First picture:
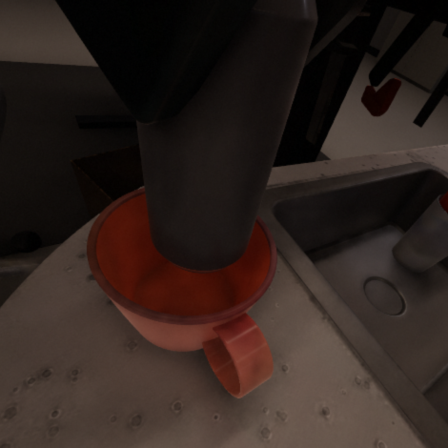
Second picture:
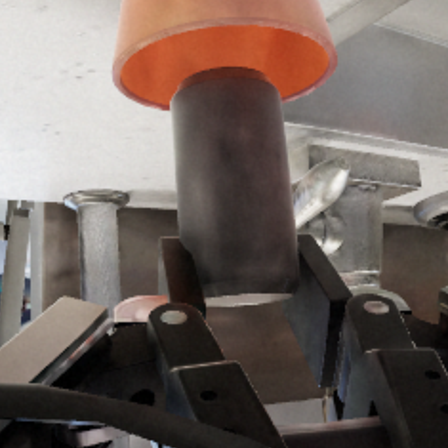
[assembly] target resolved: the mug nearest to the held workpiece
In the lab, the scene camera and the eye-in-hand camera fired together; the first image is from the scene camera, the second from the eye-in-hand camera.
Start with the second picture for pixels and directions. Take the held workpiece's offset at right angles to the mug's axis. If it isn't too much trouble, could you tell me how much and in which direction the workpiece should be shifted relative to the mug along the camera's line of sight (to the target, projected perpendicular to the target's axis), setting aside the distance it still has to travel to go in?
3.9 mm toward the camera
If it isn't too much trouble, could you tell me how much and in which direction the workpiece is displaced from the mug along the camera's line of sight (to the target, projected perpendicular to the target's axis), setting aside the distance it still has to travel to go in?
3.9 mm away from the camera
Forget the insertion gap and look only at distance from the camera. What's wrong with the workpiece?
Too far from the camera.
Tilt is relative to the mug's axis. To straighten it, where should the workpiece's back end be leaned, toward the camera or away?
It should be leaned away from the camera.
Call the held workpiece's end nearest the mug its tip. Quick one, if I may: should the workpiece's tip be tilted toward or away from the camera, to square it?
Toward
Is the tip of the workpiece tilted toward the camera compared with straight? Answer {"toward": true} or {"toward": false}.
{"toward": false}
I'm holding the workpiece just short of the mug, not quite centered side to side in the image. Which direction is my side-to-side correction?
Rightward.
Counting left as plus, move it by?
-0.7 mm
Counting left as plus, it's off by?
0.7 mm
